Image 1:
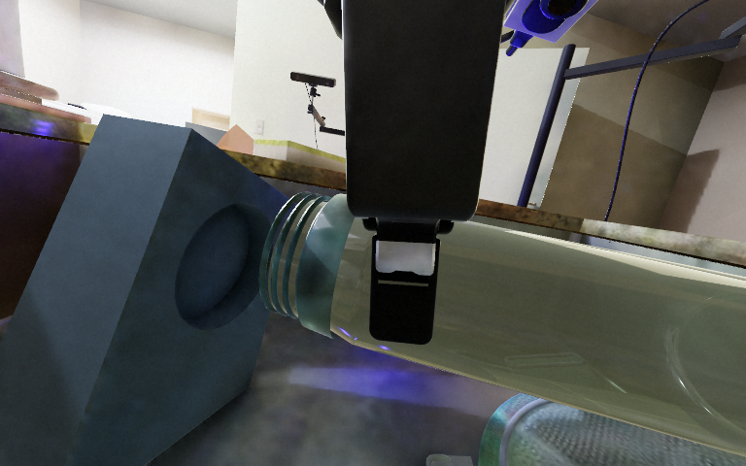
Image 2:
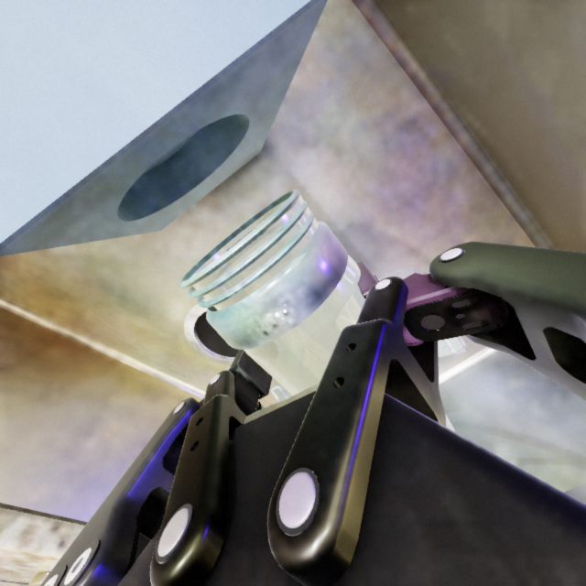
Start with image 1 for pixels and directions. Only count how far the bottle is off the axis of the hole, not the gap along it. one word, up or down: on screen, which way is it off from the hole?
up
